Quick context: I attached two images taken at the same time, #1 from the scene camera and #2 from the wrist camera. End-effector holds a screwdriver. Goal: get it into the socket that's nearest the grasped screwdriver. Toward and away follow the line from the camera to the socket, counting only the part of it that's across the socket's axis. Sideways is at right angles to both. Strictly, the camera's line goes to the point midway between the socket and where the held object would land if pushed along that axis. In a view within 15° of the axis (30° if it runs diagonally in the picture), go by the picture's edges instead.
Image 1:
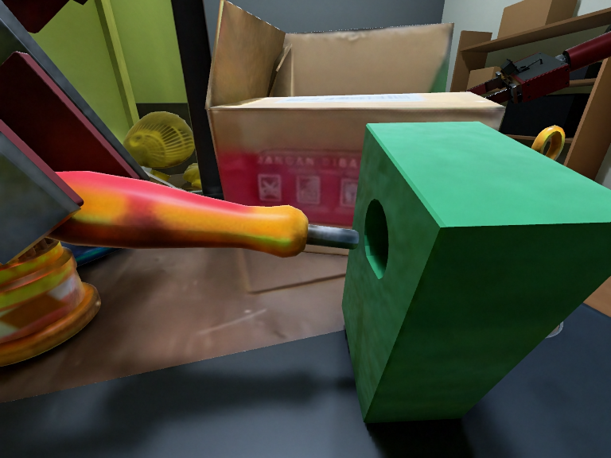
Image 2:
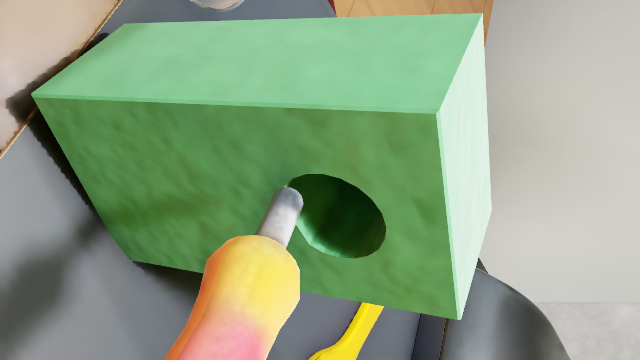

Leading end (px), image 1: (356, 240)
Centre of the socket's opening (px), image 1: (374, 239)
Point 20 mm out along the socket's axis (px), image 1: (303, 241)
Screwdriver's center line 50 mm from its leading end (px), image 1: (193, 220)
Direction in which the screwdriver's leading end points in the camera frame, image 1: [0.99, 0.12, 0.10]
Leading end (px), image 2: (289, 197)
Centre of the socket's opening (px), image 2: (331, 218)
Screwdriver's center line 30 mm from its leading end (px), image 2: (236, 318)
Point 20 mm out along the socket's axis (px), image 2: (290, 293)
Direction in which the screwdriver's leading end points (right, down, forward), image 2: [0.23, -0.60, 0.76]
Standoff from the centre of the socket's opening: 3.1 mm
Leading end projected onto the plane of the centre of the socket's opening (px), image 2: (295, 187)
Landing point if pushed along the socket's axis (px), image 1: (365, 239)

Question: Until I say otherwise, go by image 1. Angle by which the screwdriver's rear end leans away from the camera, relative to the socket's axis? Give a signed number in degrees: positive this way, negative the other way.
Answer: -5

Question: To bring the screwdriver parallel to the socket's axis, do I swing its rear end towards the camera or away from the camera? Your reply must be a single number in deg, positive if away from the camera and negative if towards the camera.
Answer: +5

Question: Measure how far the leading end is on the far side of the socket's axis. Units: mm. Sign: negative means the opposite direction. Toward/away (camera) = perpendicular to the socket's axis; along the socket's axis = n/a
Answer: +9.4
